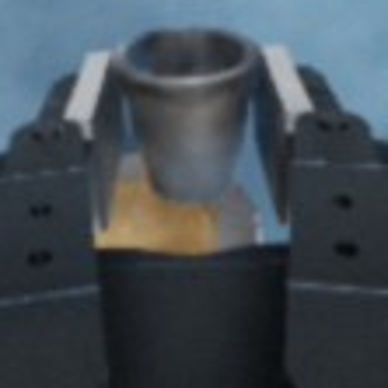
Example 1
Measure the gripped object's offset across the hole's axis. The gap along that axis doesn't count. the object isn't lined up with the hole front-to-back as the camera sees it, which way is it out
back, away from the camera

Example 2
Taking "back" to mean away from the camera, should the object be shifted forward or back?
forward

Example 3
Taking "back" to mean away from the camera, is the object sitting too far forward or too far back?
too far back

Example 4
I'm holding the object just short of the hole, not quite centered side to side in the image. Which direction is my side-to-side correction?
Leftward.

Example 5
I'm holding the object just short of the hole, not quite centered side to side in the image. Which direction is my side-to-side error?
Rightward.

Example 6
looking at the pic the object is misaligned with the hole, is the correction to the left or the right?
to the left

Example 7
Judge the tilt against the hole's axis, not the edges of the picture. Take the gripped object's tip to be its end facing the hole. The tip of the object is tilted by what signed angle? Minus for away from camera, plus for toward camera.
+8°
